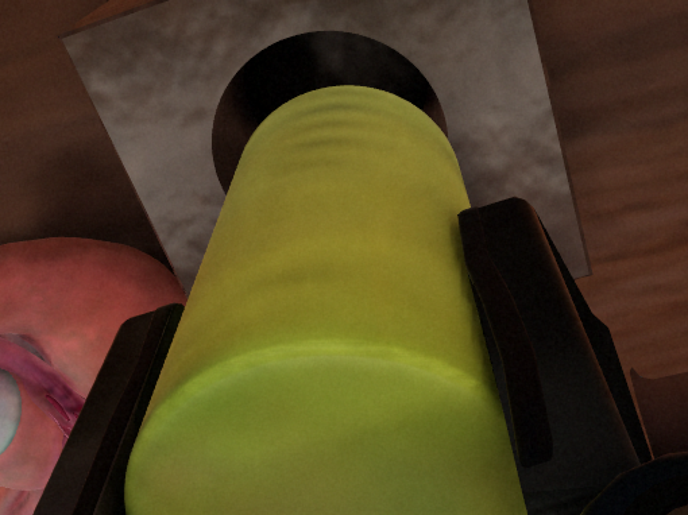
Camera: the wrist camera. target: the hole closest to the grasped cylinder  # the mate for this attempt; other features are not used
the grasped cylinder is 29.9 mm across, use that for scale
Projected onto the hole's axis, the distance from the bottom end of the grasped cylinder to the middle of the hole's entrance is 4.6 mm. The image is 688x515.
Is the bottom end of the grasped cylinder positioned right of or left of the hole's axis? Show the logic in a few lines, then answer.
Leading end at (348, 194), hole at (329, 150)
Gap along the axis ≈ 4.6 mm
Pushed straight in, it lands at (348, 181)
Its miss has a component of 20.9 px right
Scale that way ≈ 7.33 px/mm
Offset = 20.9 / 7.33 = 2.9 mm
Answer: Right
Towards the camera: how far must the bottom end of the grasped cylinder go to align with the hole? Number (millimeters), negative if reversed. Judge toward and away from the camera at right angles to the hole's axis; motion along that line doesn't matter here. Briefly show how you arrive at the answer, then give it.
Leading end at (348, 194), hole at (329, 150)
Gap along the axis ≈ 4.6 mm
Pushed straight in, it lands at (348, 181)
Its miss has a component of 29.3 px farther from the camera
Scale that way ≈ 6.87 px/mm
Offset = 29.3 / 6.87 = 4.3 mm
Answer: 4.3
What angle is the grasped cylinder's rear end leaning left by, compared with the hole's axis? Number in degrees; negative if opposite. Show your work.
Leading end at (348, 194)
50 mm back along its center line: (338, 447)
If it were straight, that would be at (340, 446)
The difference has a component of 1.6 px left
At about 12.77 px/mm, that's 1.6 / 12.77 = 0.1 mm
Its rear end leans asin(0.1 / 50) = 0° that way
Answer: 0
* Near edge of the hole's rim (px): (336, 30)
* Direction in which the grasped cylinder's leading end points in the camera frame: [0.02, -0.47, 0.88]
